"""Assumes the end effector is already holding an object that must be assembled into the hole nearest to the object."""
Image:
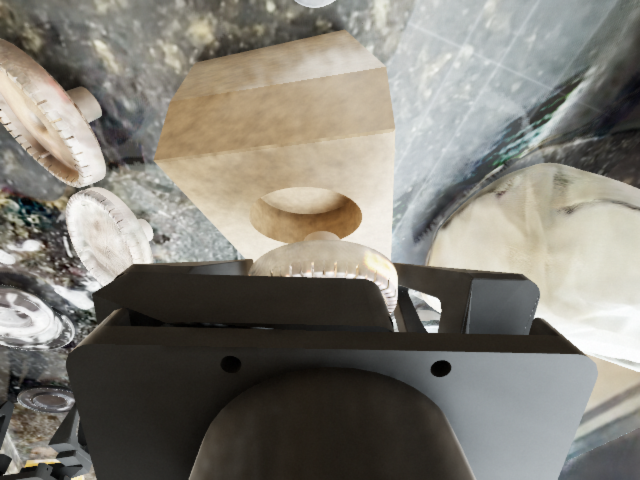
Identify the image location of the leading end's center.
(321, 241)

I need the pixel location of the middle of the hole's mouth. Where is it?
(305, 220)

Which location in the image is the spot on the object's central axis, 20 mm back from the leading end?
(322, 275)

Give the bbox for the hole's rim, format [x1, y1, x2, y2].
[248, 187, 362, 245]

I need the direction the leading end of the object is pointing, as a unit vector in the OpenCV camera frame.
[-0.01, -0.81, 0.59]

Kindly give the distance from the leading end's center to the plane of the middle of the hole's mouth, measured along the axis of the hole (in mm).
13.4 mm

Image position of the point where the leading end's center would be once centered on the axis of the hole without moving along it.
(305, 242)

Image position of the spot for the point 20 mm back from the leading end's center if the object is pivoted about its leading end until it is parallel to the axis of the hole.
(322, 277)

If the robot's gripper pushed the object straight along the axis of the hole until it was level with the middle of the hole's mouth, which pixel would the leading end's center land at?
(321, 219)

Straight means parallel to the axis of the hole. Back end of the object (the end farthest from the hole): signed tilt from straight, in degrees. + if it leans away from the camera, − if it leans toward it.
-9°

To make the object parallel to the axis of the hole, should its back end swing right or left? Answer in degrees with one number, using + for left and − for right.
0

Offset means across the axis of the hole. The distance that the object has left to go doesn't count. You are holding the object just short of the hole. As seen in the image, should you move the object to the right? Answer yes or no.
No

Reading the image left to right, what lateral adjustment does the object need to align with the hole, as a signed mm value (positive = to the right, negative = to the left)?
-8.5 mm
